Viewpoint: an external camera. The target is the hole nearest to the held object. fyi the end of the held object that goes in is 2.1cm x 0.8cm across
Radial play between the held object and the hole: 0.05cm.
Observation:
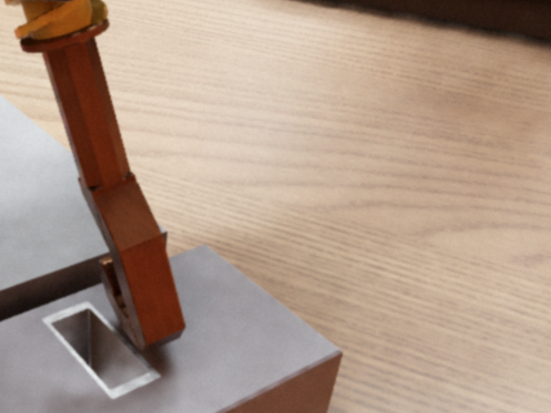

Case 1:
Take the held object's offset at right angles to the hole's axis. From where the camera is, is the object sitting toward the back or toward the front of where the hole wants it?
back

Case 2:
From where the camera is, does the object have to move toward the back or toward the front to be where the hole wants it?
front

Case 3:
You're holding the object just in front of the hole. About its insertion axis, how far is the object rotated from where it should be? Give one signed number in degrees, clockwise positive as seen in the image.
+11°

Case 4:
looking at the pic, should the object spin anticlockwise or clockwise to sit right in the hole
anticlockwise

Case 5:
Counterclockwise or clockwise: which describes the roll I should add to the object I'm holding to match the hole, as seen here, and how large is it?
Counterclockwise, 11°.

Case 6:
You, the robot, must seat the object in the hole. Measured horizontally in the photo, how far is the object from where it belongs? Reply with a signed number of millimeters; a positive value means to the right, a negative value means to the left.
+9.8 mm

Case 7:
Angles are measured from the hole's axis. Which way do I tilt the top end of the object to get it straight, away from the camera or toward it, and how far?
Toward the camera, 7 degrees

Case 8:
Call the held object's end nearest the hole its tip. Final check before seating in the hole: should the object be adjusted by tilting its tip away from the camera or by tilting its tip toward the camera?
It should be adjusted by tilting its tip 7° away from the camera.

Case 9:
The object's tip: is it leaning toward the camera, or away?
toward

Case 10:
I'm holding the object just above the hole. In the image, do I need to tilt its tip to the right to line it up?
No
